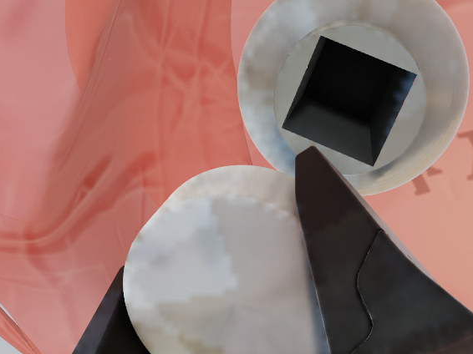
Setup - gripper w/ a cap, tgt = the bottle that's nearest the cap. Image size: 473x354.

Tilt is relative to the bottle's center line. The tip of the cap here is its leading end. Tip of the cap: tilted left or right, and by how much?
Right by 2.3°

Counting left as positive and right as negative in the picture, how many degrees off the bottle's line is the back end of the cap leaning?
2.3°

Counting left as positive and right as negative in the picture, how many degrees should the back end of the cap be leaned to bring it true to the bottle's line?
-2.3°

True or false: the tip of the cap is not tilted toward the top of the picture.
False

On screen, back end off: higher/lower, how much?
Lower, 5.3°

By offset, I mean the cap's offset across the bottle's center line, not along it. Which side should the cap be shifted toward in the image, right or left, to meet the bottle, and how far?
Right, 16.5 mm

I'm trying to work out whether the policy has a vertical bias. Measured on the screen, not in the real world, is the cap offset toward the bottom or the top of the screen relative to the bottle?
Bottom

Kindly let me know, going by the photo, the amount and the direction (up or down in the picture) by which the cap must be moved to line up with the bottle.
Up, 27.9 mm

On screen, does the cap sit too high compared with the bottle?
No
